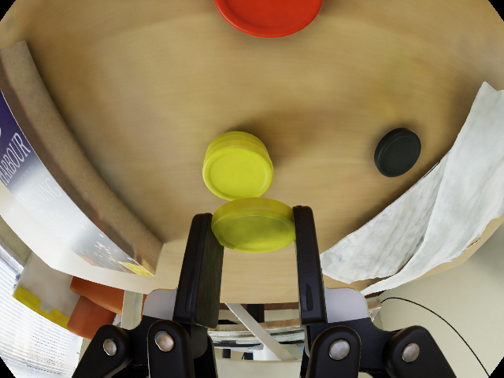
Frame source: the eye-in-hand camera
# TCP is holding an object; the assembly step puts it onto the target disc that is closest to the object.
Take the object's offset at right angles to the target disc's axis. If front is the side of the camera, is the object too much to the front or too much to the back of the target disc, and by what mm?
Too much to the back, 2.3 mm.

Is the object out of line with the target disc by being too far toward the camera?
No

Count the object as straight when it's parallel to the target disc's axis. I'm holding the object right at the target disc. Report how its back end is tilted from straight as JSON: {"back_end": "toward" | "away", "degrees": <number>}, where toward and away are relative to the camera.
{"back_end": "away", "degrees": 6.6}

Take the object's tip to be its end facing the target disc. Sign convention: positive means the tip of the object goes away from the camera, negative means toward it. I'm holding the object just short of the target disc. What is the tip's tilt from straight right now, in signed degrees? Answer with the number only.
-6.6

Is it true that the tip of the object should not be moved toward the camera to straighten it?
Yes

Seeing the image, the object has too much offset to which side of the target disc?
The right

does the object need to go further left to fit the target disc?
yes
